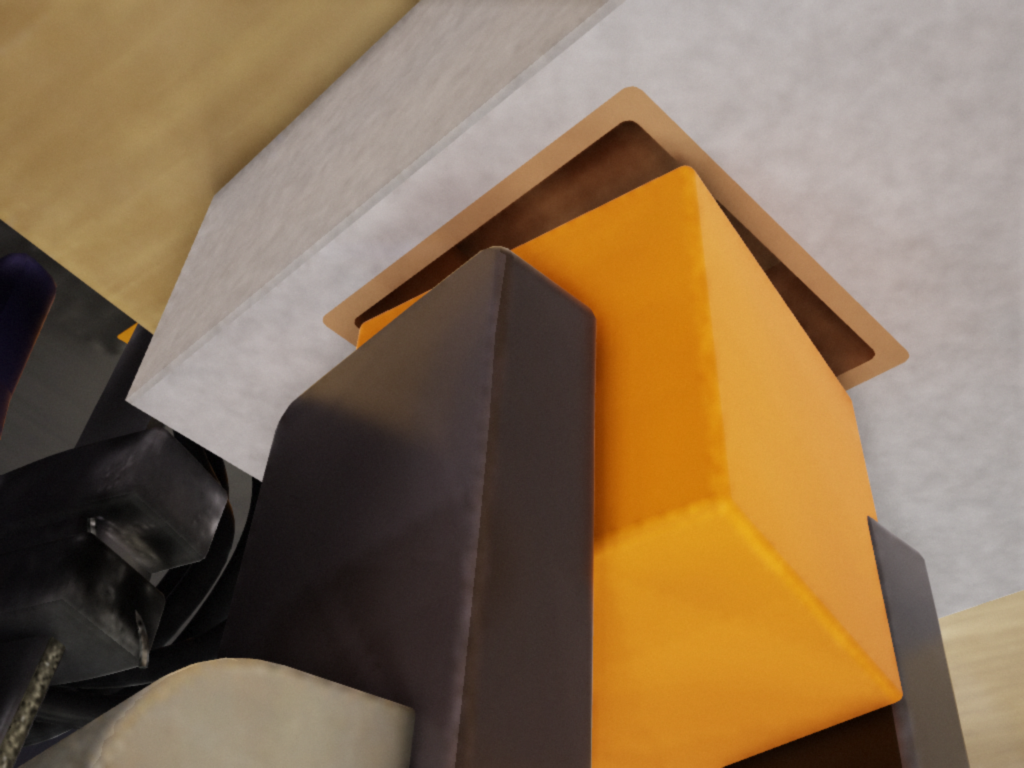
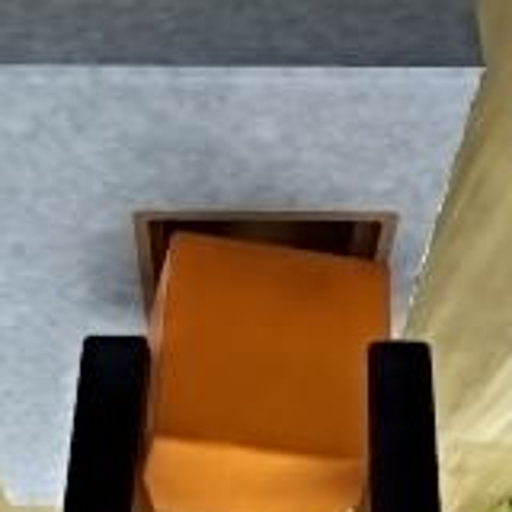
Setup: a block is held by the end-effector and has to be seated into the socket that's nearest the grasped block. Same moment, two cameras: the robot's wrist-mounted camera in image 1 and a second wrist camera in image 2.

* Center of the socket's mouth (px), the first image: (610, 338)
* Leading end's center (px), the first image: (611, 360)
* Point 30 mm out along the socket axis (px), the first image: (586, 721)
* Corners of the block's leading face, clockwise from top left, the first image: (356, 321), (689, 157), (853, 398), (554, 507)
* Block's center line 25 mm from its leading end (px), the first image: (620, 675)
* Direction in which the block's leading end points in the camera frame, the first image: [0.04, -0.74, 0.67]
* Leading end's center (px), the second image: (258, 299)
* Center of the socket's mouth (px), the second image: (260, 286)
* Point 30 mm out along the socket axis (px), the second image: (261, 508)
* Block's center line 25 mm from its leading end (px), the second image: (249, 486)
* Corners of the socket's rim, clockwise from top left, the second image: (147, 219), (383, 221), (354, 342), (160, 340)
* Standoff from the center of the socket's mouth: 2 mm
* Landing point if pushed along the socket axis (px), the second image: (258, 286)
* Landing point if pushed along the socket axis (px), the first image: (612, 341)

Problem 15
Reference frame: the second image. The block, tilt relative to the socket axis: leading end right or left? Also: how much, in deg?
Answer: Right, 2°

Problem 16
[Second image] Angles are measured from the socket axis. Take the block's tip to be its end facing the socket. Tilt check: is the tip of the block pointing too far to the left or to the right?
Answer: right

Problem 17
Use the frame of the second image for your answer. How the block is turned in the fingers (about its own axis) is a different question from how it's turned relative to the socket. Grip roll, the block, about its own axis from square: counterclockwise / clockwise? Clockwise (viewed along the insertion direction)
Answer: Clockwise

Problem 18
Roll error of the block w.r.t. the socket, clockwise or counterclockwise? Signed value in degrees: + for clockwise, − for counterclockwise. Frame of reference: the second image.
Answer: +11

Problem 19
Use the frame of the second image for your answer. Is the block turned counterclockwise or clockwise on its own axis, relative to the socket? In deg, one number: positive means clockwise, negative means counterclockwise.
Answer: +11

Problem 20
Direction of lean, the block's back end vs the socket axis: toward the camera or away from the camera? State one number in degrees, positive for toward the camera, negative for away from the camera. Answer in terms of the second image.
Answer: -3
